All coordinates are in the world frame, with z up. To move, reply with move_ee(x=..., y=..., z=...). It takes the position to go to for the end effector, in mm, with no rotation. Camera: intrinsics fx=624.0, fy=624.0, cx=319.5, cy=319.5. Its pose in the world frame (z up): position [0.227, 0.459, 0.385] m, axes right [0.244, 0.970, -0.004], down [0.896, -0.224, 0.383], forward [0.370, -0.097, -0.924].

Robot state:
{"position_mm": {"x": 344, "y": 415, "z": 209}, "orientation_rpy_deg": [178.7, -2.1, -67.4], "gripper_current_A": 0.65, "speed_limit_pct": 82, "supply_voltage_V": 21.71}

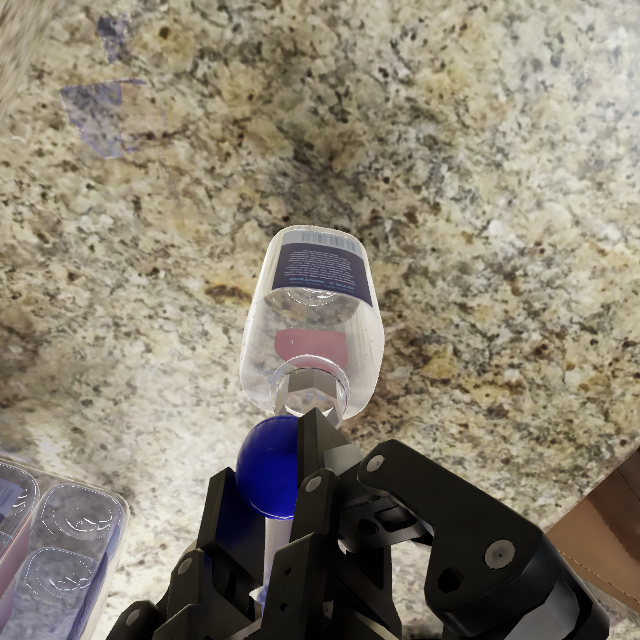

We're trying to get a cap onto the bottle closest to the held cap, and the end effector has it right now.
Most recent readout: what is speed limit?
82%
